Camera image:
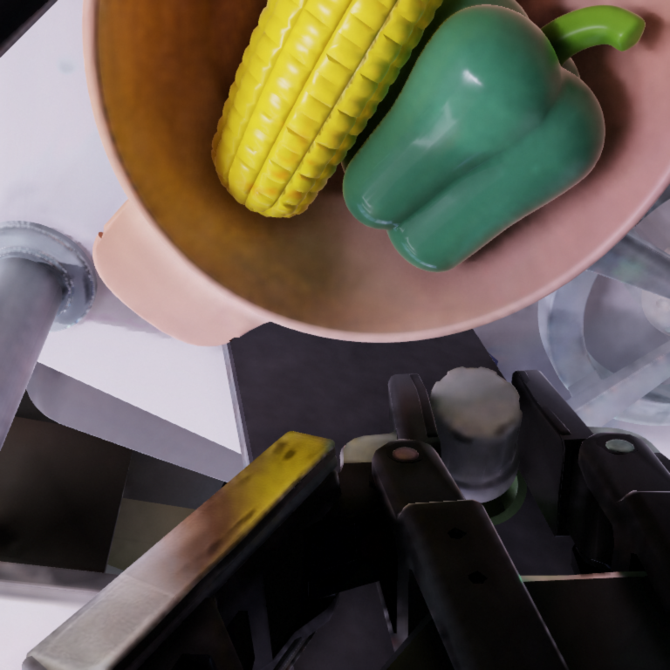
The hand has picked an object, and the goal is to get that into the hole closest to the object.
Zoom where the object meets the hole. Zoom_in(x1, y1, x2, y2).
zoom_in(360, 370, 590, 600)
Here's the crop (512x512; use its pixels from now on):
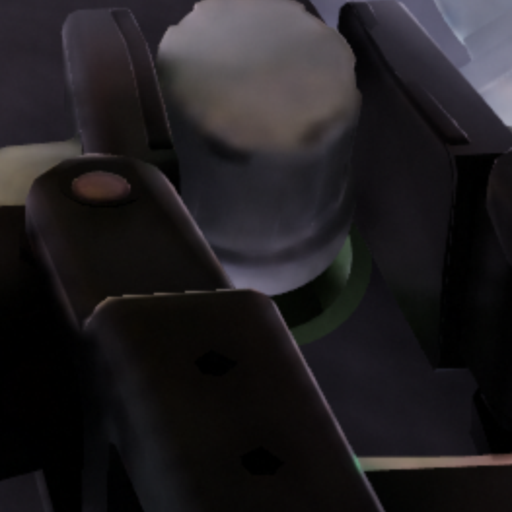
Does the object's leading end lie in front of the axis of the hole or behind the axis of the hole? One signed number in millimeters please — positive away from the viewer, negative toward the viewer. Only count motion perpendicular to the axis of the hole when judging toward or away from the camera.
0.1
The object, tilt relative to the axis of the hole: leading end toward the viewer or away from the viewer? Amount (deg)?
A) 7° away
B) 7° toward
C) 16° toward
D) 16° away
D
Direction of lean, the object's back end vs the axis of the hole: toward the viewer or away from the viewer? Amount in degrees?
16° toward
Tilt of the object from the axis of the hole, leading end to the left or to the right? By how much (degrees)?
0°
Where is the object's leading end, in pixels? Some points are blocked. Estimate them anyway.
x=235, y=191
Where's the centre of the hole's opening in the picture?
x=225, y=230
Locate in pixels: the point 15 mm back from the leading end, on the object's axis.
x=249, y=121
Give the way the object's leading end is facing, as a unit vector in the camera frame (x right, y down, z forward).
[0.05, 0.61, 0.79]
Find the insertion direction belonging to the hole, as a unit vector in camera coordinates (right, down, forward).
[-0.04, 0.79, 0.61]
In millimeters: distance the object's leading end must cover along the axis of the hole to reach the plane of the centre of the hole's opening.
6.3 mm
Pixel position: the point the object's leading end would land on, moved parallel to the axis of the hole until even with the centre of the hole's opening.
x=226, y=230
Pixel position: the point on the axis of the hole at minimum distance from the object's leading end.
x=234, y=191
